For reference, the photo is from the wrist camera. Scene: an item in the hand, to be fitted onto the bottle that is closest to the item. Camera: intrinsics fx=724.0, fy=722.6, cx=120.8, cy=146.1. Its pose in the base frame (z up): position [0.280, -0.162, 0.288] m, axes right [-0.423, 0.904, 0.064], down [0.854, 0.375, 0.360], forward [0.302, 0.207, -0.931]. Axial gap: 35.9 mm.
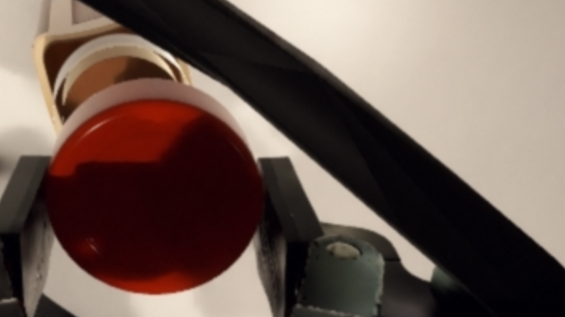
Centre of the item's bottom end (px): (151, 174)
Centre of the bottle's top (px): (125, 117)
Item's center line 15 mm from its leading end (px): (153, 205)
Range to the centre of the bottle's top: 19.2 cm
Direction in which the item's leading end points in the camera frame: [0.01, -0.37, 0.93]
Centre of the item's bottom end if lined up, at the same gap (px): (136, 169)
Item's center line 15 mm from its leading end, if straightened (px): (159, 204)
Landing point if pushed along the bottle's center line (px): (137, 121)
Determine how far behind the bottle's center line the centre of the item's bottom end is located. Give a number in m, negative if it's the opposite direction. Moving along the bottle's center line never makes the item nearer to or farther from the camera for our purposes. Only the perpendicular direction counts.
0.0020
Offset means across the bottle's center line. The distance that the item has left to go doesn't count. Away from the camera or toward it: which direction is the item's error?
Away from the camera.
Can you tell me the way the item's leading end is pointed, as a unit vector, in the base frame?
[-0.05, 0.07, -1.00]
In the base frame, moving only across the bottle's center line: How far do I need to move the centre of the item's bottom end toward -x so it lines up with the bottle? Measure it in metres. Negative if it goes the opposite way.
-0.0003
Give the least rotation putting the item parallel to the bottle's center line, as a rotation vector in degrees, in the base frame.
[-4, -3, 0]
